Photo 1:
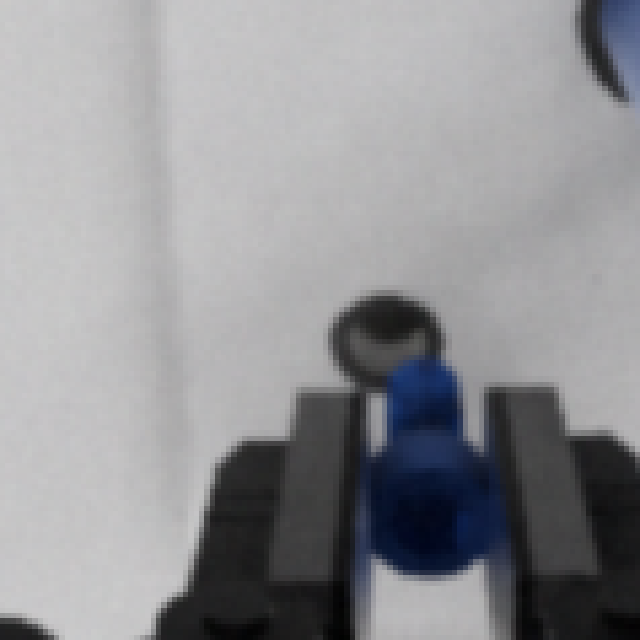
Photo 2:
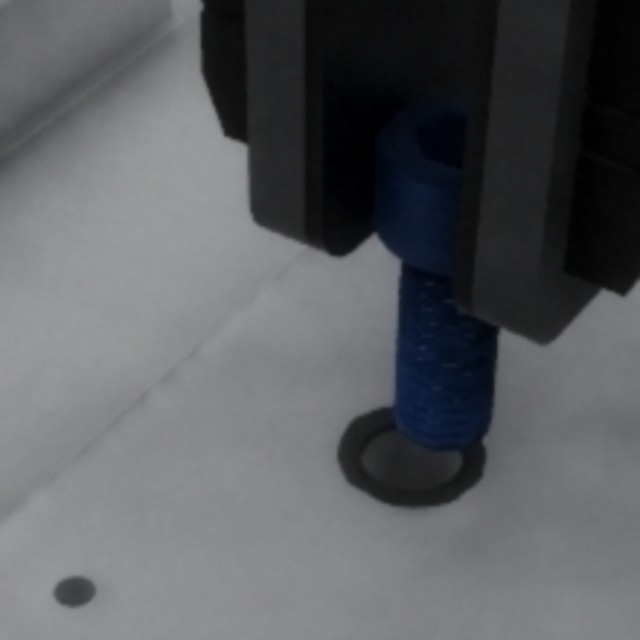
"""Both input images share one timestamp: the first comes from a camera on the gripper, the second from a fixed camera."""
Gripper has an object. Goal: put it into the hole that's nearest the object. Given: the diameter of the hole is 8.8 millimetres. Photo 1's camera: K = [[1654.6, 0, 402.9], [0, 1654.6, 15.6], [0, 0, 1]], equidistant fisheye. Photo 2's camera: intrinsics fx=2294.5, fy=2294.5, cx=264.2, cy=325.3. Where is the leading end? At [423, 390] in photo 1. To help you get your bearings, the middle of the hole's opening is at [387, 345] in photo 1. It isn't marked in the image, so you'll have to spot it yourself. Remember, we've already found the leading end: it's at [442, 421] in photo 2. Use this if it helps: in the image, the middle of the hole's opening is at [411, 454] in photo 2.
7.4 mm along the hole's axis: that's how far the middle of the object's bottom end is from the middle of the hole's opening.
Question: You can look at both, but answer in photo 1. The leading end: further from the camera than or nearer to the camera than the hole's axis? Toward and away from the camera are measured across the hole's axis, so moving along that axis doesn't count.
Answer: further

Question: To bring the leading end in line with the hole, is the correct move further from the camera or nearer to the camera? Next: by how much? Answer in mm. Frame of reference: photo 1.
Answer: 1.9 mm nearer

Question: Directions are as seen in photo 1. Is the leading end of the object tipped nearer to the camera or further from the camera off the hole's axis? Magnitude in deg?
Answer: 1° nearer
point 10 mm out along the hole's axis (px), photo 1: [385, 384]
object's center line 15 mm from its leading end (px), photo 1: [425, 456]
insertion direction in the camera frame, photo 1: [0.01, -0.23, 0.97]
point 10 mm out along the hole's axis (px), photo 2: [414, 366]
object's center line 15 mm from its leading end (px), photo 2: [450, 279]
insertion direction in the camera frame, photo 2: [0.01, 0.77, 0.63]
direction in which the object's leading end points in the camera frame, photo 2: [0.01, 0.76, 0.65]
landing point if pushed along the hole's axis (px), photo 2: [439, 486]
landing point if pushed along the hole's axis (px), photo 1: [423, 361]
